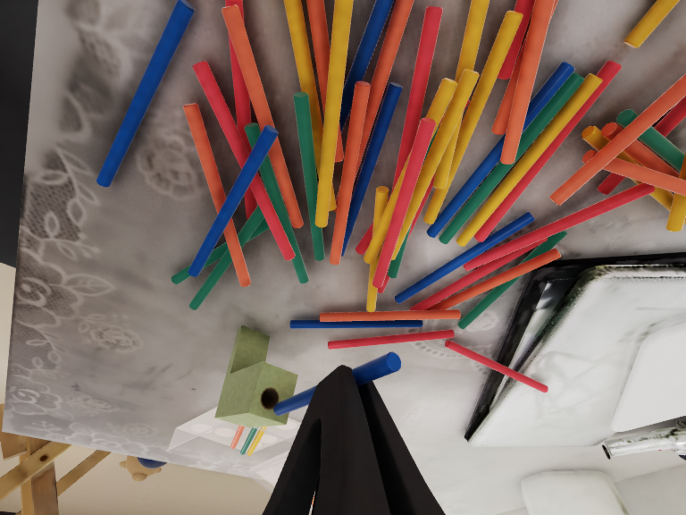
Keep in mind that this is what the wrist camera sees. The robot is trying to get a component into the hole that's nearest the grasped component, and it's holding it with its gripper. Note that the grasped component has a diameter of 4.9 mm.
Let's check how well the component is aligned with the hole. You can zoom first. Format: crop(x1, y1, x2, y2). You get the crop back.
crop(230, 350, 330, 450)
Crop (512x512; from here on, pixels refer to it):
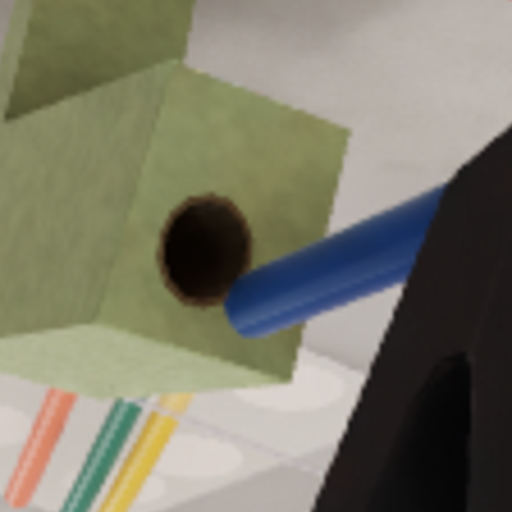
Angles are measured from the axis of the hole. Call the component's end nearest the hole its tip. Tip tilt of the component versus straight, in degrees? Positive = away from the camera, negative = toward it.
+6°
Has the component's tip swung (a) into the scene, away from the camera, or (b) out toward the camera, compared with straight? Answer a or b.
a
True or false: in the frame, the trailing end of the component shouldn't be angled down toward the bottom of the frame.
False
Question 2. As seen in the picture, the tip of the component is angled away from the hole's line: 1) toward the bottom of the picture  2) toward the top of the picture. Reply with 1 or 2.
1
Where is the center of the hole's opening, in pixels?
(205, 250)
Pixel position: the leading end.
(252, 305)
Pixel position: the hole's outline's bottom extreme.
(209, 299)
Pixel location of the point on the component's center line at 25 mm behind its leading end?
(391, 247)
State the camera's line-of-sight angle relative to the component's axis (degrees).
23 degrees
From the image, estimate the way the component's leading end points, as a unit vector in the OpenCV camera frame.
[-0.52, 0.48, 0.71]
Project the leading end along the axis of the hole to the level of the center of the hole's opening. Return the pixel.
(214, 311)
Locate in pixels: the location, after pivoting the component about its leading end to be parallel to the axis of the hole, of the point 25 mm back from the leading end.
(427, 279)
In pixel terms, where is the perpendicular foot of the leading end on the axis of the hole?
(242, 242)
